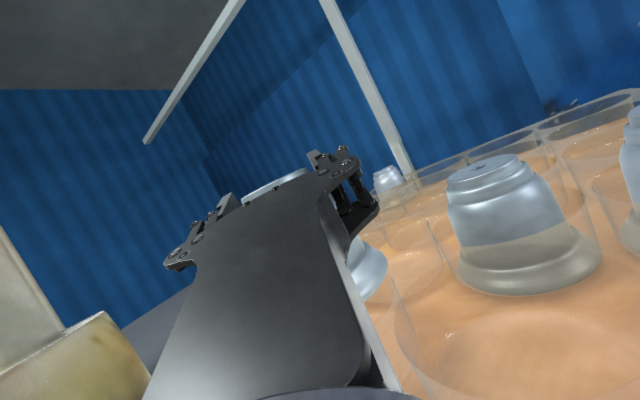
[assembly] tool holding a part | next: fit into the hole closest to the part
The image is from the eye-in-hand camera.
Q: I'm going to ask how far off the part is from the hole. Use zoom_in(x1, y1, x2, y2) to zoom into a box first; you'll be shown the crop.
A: zoom_in(180, 60, 520, 400)
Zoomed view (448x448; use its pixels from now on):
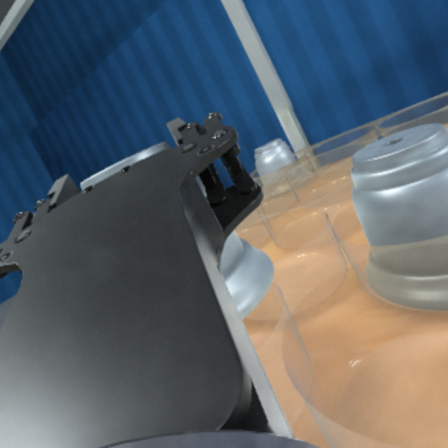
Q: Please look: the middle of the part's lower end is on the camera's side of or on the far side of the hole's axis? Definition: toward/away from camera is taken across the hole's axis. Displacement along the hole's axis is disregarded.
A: camera's side
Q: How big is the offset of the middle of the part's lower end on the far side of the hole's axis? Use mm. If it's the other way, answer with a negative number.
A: -8
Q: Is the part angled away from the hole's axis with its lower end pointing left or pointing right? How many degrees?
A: 0°
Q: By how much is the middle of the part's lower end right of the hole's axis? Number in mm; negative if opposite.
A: 5
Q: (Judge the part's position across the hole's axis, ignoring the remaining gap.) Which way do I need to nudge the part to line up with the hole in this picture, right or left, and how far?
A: Left, 5 mm
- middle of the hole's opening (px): [197, 324]
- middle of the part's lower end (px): [194, 299]
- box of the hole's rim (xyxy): [115, 274, 283, 401]
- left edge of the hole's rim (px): [115, 373]
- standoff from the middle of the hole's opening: 17 mm
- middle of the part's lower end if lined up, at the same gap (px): [184, 299]
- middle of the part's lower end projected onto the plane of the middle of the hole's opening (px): [208, 326]
